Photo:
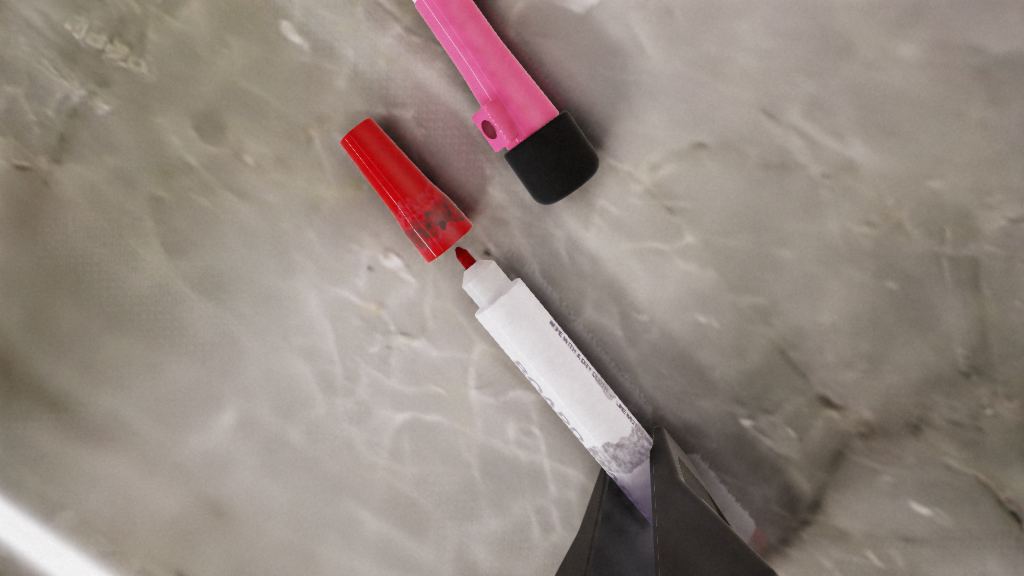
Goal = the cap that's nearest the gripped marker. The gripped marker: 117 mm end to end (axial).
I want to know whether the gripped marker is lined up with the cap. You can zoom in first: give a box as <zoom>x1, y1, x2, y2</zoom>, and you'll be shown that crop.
<zoom>400, 180, 580, 360</zoom>
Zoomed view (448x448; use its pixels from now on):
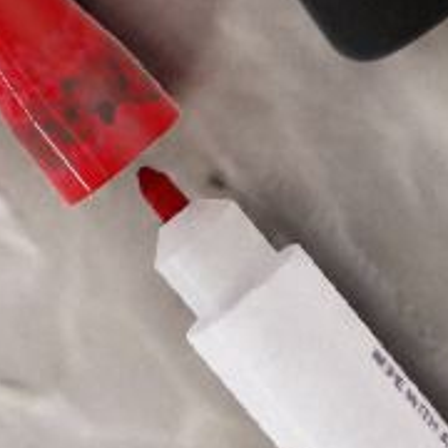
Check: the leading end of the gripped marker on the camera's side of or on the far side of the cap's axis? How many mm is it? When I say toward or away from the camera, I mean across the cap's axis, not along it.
Can't tell exactly from this view: probably between 8.0 mm to the camera's side and 7.0 mm to the far side. I'd look again from closer, or from another side.
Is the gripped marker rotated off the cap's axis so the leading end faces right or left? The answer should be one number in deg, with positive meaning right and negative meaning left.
0
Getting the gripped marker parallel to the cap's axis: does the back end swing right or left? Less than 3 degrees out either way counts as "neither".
neither
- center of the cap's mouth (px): x=126, y=160
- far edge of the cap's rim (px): x=123, y=157
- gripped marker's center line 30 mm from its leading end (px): x=341, y=409
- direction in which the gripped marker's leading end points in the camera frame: [-0.63, -0.76, -0.13]
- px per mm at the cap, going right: 10.7
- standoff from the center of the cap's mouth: 1.3 mm
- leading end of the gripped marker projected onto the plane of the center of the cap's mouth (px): x=130, y=157
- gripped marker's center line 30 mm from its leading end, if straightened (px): x=340, y=407
